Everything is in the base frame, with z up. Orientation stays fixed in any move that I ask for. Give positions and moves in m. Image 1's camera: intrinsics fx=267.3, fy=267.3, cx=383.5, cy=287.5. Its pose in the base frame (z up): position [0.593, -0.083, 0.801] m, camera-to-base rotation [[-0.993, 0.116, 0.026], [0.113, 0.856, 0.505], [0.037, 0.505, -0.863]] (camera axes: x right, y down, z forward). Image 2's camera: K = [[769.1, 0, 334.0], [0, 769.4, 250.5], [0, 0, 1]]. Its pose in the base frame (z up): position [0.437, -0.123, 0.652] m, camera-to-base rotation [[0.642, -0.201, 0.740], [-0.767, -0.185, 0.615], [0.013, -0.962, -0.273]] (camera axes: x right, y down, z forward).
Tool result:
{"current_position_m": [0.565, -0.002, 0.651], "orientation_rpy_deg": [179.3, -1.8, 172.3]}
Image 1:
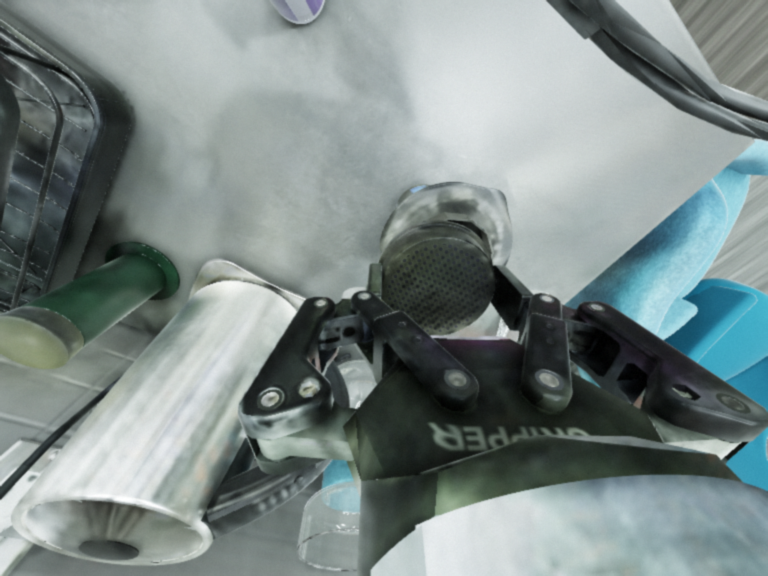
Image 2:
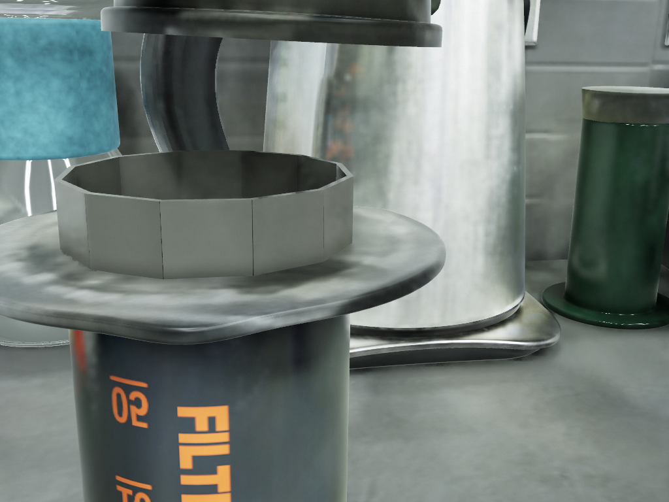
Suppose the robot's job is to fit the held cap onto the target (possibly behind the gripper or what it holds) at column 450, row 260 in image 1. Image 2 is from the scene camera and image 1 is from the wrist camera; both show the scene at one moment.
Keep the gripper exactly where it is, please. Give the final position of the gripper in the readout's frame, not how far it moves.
[0.565, -0.002, 0.651]
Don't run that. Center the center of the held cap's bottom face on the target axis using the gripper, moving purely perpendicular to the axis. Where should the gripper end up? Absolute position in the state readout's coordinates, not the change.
[0.547, 0.000, 0.651]
